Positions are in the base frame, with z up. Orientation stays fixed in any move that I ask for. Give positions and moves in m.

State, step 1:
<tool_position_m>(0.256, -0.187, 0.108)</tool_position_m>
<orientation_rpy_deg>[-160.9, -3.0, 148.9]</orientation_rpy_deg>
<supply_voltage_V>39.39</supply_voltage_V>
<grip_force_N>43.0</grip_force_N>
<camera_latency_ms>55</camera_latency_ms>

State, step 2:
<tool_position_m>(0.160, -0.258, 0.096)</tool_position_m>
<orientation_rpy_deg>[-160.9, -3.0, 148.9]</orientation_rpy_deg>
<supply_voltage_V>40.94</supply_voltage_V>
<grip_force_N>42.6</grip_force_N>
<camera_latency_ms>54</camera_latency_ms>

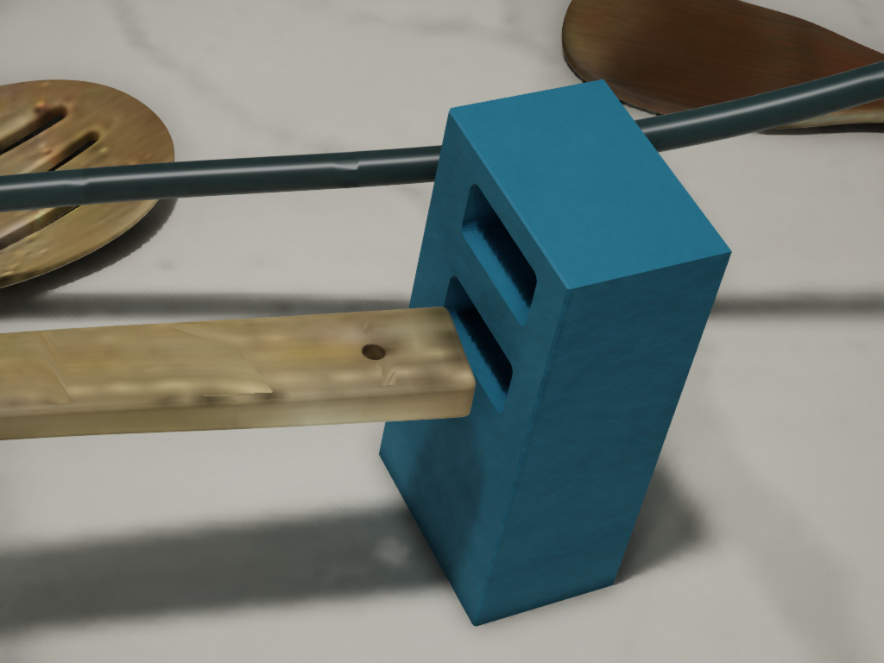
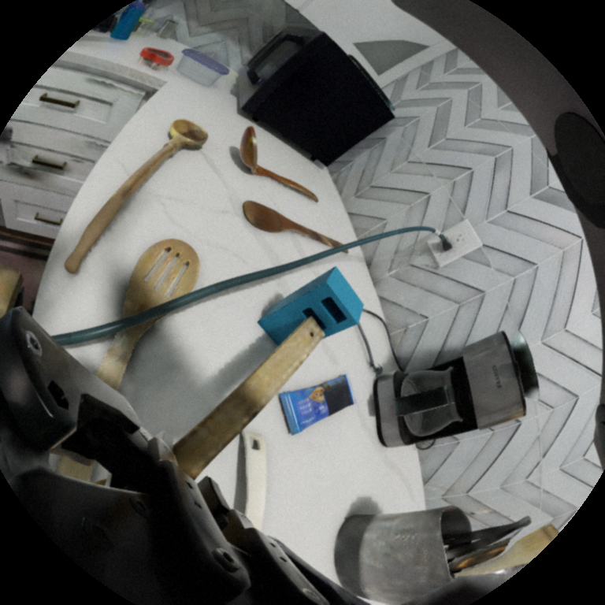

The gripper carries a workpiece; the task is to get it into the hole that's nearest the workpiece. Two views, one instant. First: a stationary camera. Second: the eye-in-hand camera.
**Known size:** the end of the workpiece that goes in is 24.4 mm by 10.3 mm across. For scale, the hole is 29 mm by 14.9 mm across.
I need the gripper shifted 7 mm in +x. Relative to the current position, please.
(0.007, 0.000, 0.000)

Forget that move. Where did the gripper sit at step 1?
(0.256, -0.187, 0.108)

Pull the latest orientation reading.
[-160.9, -3.0, 148.9]
